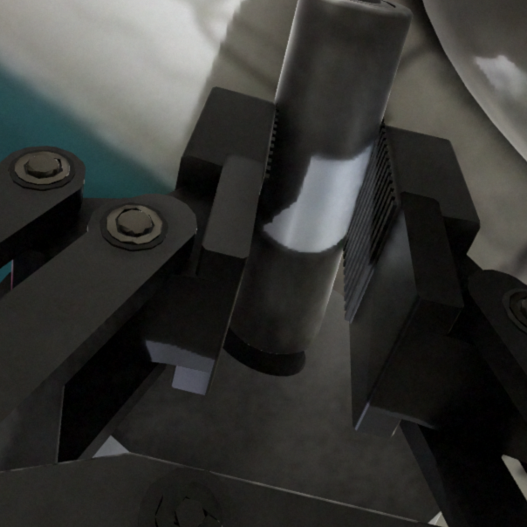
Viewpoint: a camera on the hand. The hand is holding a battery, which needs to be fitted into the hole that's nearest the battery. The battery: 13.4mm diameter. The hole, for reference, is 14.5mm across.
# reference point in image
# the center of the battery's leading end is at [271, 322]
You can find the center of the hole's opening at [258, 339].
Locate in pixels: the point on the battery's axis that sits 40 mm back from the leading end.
[343, 51]
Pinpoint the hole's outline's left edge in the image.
[213, 315]
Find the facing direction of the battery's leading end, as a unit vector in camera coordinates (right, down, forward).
[-0.21, 0.93, 0.30]
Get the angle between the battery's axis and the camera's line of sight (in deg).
53.3°
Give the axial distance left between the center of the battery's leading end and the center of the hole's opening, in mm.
3 mm
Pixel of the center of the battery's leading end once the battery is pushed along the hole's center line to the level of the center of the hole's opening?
[262, 340]
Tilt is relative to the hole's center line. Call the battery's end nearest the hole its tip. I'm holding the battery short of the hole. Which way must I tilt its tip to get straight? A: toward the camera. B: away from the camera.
A
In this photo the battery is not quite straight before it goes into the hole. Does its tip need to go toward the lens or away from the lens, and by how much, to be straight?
Toward the lens, 9.4°
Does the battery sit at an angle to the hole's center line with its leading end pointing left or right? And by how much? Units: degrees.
Right, 8.1°
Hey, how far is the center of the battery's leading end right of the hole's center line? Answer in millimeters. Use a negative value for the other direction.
1
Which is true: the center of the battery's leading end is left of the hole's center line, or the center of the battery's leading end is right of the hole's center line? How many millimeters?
Right, 1 mm
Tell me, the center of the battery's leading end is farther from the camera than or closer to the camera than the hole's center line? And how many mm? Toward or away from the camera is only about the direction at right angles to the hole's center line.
0 mm
